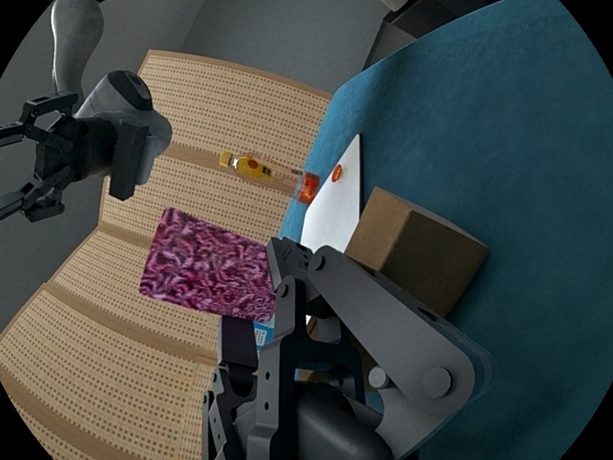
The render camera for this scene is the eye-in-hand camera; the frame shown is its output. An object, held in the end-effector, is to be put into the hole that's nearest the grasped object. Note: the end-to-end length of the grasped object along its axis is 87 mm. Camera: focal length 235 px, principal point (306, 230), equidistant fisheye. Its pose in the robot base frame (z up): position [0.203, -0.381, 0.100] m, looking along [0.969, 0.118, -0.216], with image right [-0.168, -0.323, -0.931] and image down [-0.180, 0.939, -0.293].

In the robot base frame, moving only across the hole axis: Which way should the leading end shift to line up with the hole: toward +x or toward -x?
-x
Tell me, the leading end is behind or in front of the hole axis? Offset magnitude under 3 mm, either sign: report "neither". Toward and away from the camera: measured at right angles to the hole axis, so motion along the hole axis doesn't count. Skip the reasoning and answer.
behind
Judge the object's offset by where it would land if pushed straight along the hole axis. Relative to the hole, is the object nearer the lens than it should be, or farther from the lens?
Farther
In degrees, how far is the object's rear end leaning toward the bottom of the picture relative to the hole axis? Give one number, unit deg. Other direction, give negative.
1
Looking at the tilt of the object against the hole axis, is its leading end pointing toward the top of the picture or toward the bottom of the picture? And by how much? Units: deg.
up, 1 degree
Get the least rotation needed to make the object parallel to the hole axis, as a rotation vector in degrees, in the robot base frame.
[-9, 21, 0]
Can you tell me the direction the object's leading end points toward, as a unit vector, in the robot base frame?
[0.36, 0.15, -0.92]
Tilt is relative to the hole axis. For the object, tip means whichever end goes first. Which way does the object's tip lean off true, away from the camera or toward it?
Away
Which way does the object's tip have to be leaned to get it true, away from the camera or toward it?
Toward
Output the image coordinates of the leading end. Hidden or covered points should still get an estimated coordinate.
(288, 295)
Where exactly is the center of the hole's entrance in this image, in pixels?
(324, 306)
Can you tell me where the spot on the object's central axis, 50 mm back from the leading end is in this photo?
(214, 275)
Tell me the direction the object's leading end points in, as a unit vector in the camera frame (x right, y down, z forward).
[0.75, 0.35, 0.57]
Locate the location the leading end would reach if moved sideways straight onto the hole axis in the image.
(299, 301)
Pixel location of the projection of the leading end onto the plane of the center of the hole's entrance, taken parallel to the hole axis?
(309, 300)
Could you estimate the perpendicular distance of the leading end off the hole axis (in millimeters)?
28.0 mm
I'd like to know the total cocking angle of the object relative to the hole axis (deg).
23 degrees
